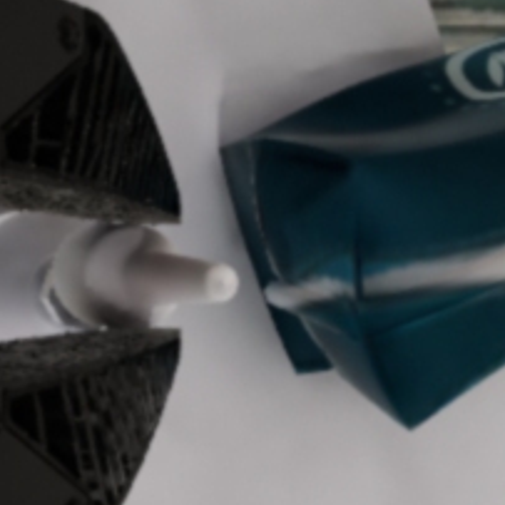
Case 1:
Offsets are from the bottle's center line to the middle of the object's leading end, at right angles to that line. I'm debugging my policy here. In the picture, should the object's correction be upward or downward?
Downward
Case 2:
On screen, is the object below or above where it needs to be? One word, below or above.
above
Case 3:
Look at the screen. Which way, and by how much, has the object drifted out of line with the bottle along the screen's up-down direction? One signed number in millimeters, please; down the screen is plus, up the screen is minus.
-4.5 mm
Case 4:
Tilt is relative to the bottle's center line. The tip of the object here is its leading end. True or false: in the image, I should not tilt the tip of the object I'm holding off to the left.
True
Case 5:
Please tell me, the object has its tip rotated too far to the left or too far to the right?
Too far to the left.
